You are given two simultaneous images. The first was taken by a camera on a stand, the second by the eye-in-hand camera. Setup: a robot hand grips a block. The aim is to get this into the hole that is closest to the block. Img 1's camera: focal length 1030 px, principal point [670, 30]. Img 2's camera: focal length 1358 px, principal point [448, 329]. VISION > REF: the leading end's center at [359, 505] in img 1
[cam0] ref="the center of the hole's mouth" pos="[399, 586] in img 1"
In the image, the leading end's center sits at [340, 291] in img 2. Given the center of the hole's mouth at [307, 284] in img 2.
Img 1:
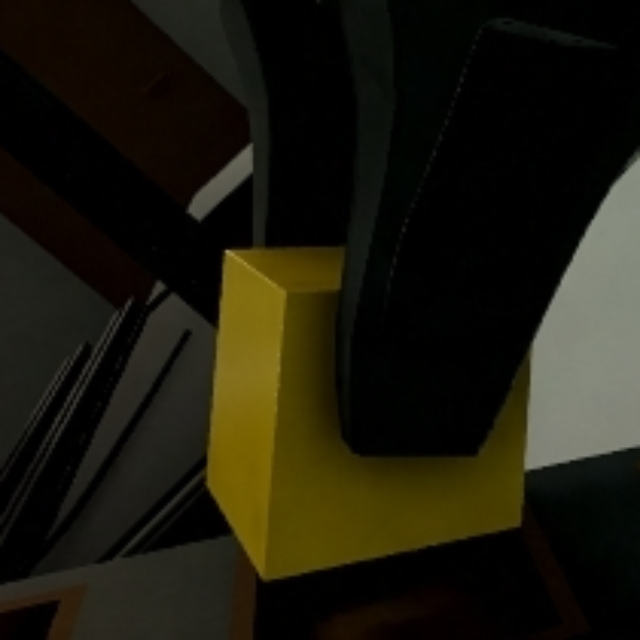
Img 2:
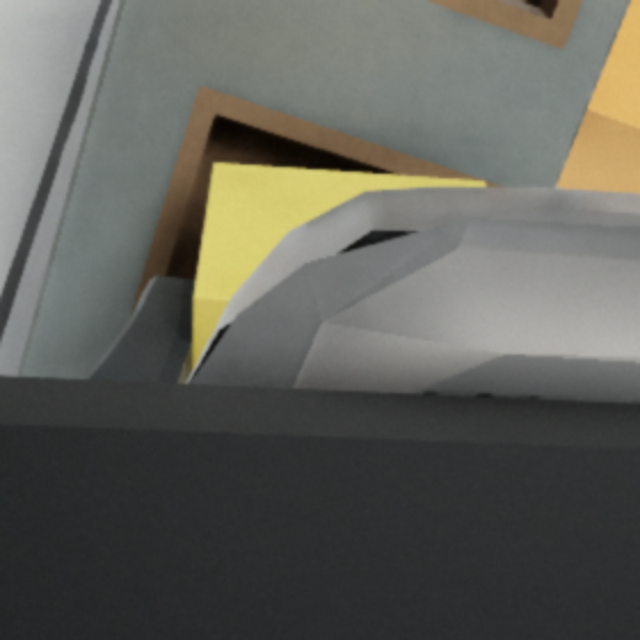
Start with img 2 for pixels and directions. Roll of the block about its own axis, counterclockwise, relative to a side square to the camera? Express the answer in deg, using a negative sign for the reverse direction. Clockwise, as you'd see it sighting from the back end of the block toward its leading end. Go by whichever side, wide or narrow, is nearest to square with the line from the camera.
-6
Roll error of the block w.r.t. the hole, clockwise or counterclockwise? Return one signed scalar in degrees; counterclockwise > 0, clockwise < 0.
14
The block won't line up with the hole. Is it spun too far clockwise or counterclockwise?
It's spun 14° too far counterclockwise.
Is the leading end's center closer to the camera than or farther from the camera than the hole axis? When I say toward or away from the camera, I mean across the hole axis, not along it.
closer
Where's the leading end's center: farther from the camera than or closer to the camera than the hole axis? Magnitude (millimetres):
3.7 mm closer
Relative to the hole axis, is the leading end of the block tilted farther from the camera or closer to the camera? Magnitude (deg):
8° closer
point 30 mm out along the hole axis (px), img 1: [387, 408]
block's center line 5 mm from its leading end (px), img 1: [361, 474]
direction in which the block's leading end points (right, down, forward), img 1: [-0.06, 1.00, -0.06]
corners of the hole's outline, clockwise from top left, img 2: [215, 114], [481, 201], [390, 437], [137, 365]
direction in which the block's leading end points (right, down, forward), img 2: [-0.09, -0.51, 0.86]
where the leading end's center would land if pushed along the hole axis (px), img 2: [339, 262]
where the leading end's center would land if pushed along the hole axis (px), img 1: [364, 583]
